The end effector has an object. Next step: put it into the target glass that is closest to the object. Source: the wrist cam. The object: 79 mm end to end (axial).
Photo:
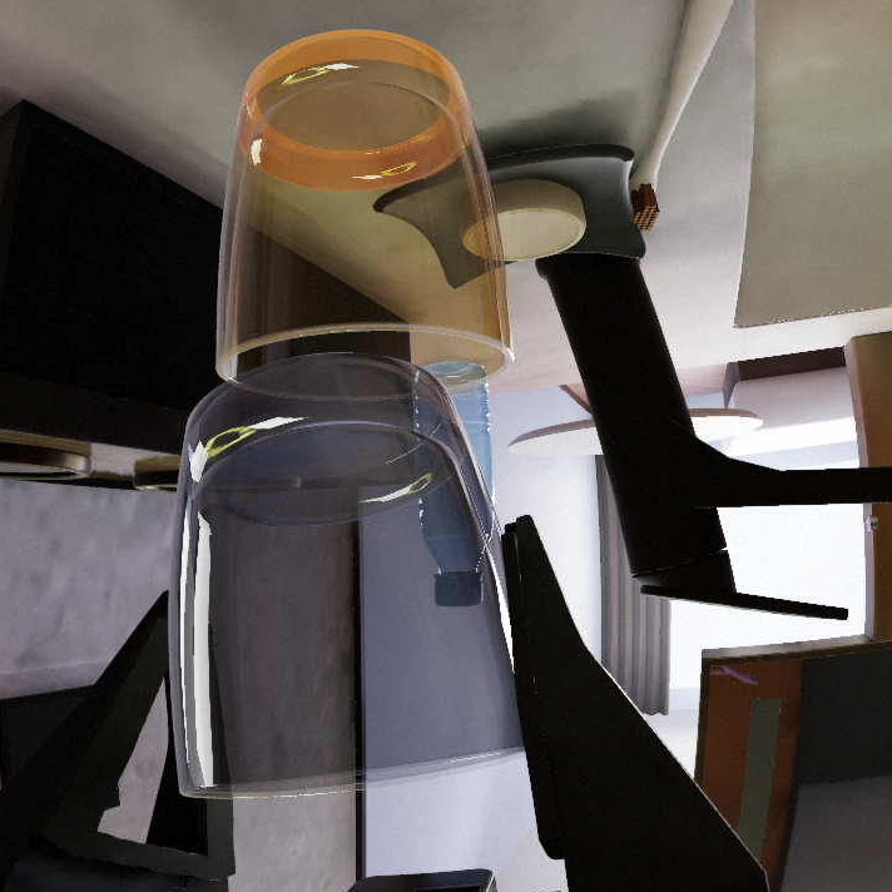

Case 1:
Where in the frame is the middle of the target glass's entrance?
(365,372)
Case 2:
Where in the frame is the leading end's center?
(319,425)
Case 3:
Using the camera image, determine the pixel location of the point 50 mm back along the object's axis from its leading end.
(347,640)
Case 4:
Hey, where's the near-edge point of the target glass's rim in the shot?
(370,331)
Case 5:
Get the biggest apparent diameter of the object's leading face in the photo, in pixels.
266 px
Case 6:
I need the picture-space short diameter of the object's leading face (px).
131 px
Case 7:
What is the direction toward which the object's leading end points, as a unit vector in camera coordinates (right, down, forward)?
[-0.11, -0.84, 0.52]
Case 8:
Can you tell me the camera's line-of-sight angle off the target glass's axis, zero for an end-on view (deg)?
77 degrees
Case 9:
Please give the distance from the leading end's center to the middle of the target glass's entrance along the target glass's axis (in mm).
13.1 mm
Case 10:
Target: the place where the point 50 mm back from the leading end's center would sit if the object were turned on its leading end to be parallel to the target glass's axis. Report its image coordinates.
(323,641)
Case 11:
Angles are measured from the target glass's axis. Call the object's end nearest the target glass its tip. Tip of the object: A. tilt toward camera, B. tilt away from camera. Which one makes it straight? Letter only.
A
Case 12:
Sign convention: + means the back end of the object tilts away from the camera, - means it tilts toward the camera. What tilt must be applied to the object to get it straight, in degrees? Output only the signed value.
+20
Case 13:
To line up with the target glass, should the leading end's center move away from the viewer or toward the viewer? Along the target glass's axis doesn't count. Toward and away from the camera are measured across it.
away
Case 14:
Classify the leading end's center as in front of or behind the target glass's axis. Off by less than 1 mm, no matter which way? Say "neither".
in front
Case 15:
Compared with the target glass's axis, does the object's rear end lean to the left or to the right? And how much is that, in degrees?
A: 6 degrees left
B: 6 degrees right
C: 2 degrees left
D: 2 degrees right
B
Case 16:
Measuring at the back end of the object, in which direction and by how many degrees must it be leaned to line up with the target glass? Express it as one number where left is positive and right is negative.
+6°
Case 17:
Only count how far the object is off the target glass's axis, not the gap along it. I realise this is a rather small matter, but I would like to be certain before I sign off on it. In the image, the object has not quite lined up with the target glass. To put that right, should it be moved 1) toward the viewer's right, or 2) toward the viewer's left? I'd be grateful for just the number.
1
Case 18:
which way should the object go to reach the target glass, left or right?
right
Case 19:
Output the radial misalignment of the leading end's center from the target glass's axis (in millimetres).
11.5 mm
